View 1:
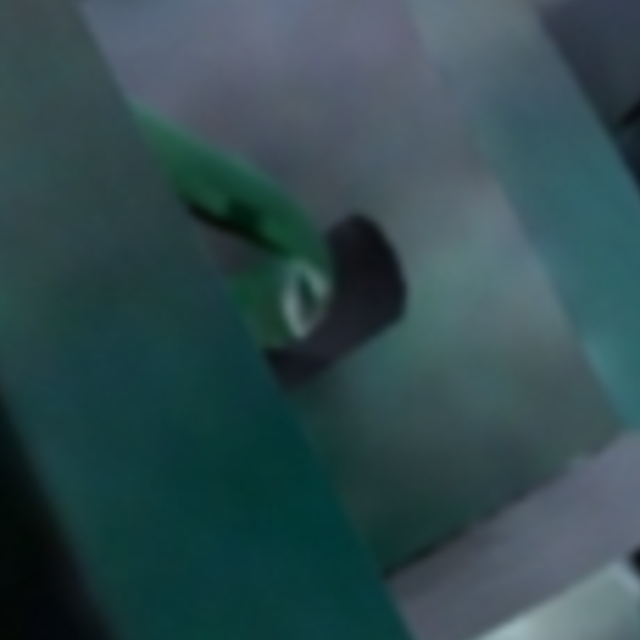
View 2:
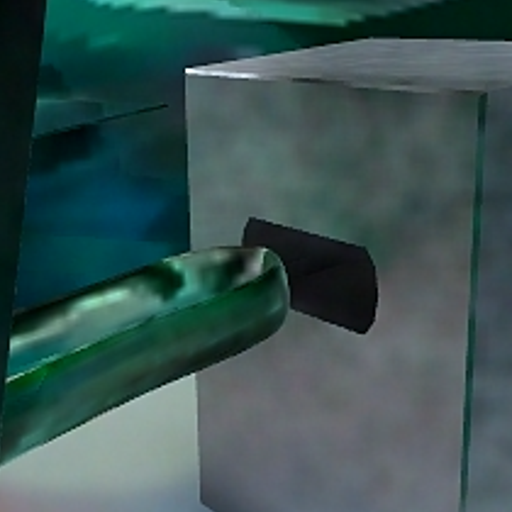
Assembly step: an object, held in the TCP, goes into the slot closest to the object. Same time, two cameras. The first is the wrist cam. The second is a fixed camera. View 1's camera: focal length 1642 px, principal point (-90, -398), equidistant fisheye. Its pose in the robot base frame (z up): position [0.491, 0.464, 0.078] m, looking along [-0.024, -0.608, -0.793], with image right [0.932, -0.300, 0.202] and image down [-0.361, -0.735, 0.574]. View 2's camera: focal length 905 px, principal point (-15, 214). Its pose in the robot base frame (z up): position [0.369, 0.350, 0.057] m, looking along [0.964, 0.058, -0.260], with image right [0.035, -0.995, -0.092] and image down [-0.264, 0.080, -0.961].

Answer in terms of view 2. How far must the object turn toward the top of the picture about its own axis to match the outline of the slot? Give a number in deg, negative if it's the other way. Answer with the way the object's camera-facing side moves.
0
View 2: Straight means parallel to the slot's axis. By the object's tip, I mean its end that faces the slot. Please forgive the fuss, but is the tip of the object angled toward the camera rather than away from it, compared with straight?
Yes
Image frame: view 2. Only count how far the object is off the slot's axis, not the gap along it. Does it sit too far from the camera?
Yes.
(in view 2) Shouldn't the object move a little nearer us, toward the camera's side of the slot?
Yes
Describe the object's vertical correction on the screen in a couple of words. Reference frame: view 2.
Move it down
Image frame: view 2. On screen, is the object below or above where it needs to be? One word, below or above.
above
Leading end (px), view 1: (296, 300)
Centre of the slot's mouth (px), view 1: (293, 322)
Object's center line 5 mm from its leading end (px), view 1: (265, 288)
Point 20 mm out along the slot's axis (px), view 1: (167, 288)
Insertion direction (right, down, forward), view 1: [0.72, 0.46, 0.52]
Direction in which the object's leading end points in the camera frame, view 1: [0.72, 0.52, 0.46]
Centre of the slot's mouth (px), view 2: (303, 272)
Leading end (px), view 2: (274, 274)
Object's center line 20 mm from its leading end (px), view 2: (165, 317)
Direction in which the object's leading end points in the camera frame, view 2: [0.88, -0.27, 0.39]
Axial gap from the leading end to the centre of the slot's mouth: 3 mm
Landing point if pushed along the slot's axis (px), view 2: (289, 270)
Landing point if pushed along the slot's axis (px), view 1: (313, 305)
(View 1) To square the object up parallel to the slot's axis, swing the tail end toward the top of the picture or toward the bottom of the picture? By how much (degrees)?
4° down
